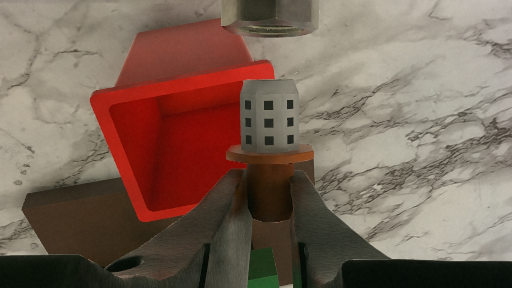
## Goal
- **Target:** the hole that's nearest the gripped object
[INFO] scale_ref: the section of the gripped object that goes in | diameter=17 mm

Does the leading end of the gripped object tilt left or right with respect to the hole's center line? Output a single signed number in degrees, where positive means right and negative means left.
-2
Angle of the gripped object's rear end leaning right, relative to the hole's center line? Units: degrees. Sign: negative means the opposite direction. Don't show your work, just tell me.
2
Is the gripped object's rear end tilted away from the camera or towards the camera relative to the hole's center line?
away
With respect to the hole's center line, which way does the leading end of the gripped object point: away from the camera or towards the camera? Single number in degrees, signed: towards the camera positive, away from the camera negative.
4
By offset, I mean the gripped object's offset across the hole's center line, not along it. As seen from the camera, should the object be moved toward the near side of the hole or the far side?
near
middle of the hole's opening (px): (270, 31)
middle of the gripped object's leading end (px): (269, 79)
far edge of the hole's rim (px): (269, 36)
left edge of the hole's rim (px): (236, 30)
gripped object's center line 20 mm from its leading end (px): (270, 146)
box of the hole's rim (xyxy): [236, 25, 303, 36]
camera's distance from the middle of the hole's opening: 13.8 cm
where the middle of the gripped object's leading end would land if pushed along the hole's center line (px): (270, 33)
